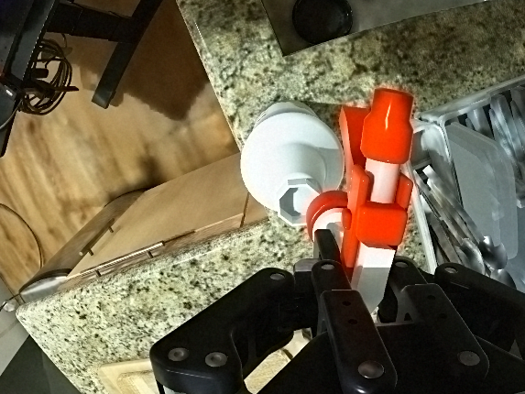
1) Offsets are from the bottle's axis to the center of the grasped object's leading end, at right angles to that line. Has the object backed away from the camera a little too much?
Yes
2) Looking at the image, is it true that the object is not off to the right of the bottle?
No
